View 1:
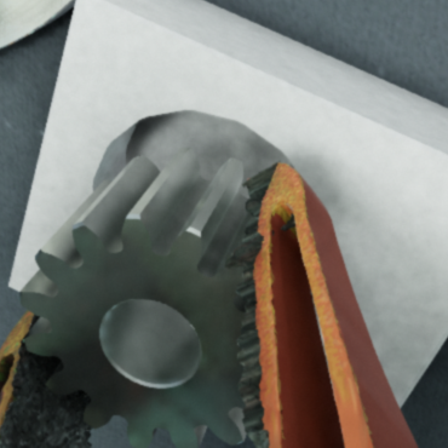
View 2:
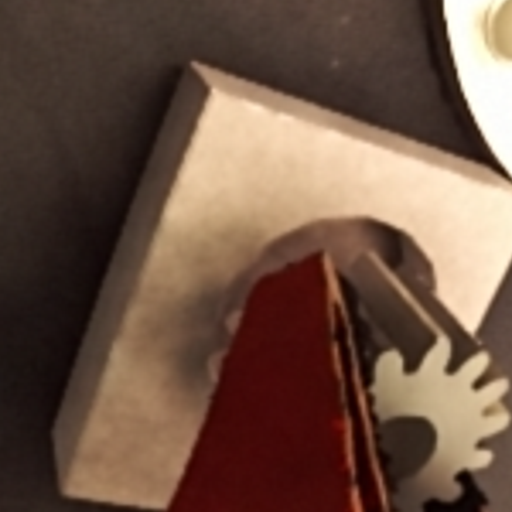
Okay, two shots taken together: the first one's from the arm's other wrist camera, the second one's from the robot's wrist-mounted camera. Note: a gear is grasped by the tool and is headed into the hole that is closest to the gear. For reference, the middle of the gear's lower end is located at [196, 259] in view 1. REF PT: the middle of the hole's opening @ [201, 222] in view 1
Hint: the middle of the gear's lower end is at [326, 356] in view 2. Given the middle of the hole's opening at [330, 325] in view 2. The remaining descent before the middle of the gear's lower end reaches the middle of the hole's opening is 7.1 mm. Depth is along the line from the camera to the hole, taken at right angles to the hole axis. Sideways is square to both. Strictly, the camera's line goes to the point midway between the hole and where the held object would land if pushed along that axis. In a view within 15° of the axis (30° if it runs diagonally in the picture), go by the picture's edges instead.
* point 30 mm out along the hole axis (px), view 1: [136, 317]
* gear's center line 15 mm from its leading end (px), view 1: [171, 305]
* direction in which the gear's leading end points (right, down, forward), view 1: [0.24, -0.41, 0.88]
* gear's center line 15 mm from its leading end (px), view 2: [361, 411]
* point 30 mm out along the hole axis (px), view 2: [400, 426]
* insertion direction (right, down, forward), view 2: [-0.36, -0.32, 0.88]
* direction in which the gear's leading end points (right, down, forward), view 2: [-0.39, -0.38, 0.84]
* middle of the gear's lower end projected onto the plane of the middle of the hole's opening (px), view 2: [312, 335]
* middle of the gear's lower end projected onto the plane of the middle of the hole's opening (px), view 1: [209, 239]
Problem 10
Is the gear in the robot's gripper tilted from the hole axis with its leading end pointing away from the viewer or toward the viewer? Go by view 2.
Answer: toward
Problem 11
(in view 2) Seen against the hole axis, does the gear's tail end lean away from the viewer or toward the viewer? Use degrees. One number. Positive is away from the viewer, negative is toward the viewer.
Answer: 4
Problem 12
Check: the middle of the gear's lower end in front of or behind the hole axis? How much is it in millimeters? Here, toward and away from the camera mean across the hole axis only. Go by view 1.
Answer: behind, 2.1 mm
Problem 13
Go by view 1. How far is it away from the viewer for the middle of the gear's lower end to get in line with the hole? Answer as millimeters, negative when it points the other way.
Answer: -2.1
